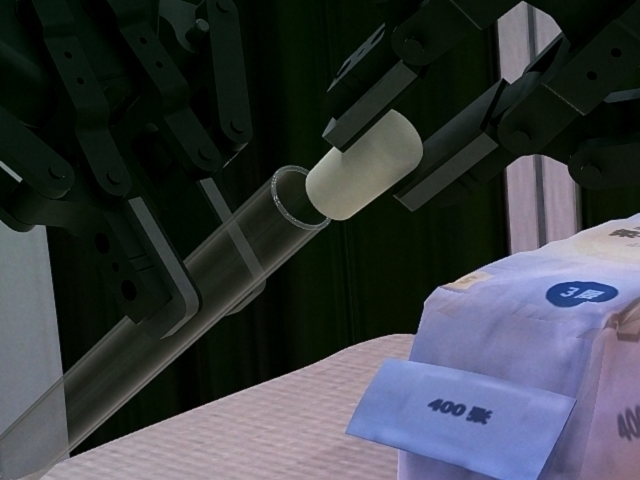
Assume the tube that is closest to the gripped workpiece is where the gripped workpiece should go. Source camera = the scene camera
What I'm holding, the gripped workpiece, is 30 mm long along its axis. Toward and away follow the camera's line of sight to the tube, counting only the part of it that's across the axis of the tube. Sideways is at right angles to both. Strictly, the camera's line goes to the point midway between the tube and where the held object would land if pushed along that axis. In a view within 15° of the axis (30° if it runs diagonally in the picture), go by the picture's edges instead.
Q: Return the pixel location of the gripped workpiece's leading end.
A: (328, 195)

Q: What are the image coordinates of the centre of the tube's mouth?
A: (303, 196)

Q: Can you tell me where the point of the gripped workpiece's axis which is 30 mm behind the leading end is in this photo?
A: (395, 136)

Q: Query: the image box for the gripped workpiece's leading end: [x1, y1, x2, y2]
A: [303, 169, 353, 222]

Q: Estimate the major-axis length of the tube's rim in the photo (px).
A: 64 px

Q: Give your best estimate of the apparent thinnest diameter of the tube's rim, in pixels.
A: 43 px

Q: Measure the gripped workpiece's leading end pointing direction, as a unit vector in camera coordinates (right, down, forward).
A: [-0.57, 0.50, 0.66]

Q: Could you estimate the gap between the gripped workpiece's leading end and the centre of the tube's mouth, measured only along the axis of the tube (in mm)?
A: 11.2 mm

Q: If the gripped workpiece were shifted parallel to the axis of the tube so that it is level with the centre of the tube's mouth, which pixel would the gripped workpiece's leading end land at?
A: (305, 216)

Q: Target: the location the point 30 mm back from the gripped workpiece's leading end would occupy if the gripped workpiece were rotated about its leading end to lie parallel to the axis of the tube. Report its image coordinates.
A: (393, 136)

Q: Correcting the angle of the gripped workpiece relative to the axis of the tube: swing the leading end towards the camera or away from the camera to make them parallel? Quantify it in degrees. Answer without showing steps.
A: away, 1 degree

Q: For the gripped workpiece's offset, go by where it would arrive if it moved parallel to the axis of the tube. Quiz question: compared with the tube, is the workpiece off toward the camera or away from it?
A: Toward it

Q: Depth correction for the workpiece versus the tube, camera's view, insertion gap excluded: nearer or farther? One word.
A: farther
